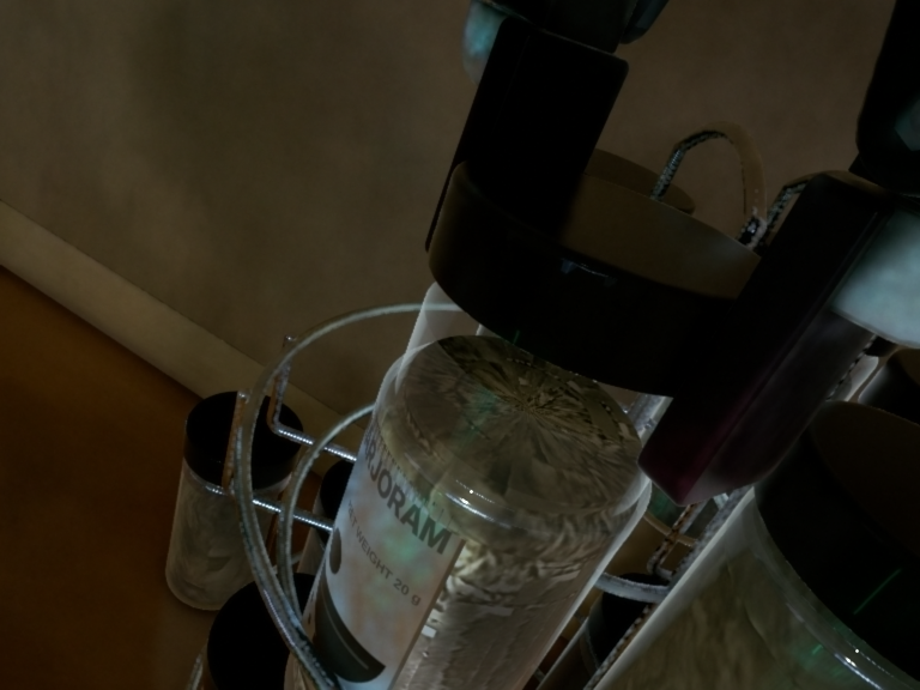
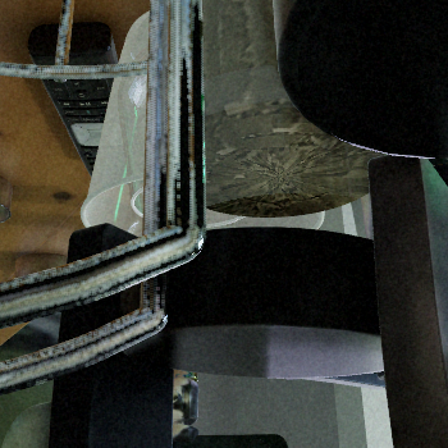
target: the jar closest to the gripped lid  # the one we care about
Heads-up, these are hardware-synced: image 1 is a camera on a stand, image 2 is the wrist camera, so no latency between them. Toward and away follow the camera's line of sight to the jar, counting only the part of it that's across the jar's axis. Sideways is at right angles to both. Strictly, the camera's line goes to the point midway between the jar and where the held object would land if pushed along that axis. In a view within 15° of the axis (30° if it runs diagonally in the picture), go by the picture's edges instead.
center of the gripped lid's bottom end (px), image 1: (584, 301)
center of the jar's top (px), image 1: (528, 408)
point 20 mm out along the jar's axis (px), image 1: (584, 293)
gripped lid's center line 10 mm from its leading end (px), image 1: (613, 235)
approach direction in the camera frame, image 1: [-0.32, 0.80, 0.50]
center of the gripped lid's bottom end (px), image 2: (269, 274)
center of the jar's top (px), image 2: (279, 176)
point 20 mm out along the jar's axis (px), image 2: (286, 291)
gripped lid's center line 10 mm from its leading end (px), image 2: (268, 339)
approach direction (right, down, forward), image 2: [-0.03, -0.88, 0.47]
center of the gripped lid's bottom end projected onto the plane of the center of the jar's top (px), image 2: (263, 172)
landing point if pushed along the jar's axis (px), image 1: (535, 399)
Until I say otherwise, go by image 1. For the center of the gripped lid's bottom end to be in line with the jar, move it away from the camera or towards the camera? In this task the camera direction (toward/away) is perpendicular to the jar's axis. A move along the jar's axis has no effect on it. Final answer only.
towards
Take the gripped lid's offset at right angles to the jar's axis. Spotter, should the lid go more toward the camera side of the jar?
Yes
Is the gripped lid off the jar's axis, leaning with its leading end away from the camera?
no
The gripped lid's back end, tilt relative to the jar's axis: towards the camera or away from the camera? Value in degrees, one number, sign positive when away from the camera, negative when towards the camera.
2
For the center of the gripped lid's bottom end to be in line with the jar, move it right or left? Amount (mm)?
0 mm
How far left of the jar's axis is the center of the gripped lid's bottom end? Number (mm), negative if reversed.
0
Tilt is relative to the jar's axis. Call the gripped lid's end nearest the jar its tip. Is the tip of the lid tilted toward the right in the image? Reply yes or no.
yes
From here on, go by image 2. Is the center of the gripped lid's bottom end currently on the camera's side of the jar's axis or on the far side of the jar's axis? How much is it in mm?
2 mm to the camera's side
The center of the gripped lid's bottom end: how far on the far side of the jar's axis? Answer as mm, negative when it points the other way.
-2
